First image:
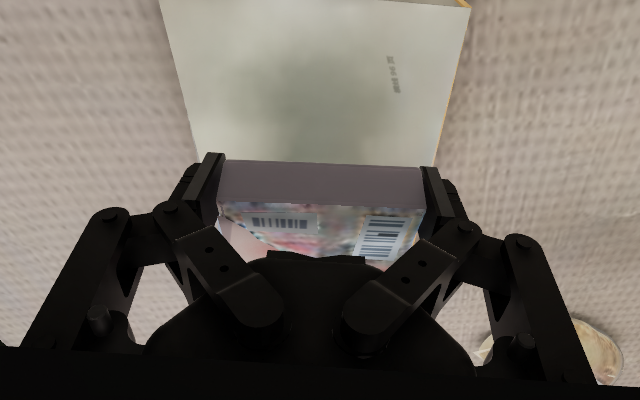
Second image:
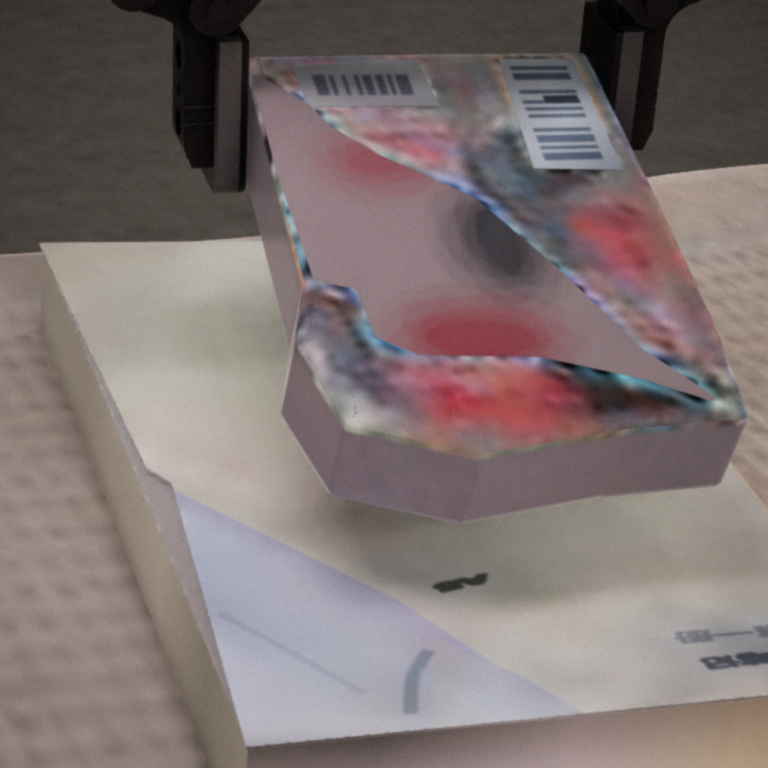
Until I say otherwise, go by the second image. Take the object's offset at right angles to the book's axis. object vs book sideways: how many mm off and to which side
3 mm, right
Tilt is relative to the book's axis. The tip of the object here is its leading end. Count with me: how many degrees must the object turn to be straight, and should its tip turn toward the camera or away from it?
15.9 degrees, toward the camera.
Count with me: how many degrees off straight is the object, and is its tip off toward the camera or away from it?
15.9 degrees, away from the camera.
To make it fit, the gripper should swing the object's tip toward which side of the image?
Right
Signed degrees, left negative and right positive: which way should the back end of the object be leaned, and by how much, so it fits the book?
-5.2°
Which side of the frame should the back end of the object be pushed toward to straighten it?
Left
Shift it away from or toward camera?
Away
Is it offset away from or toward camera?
Toward
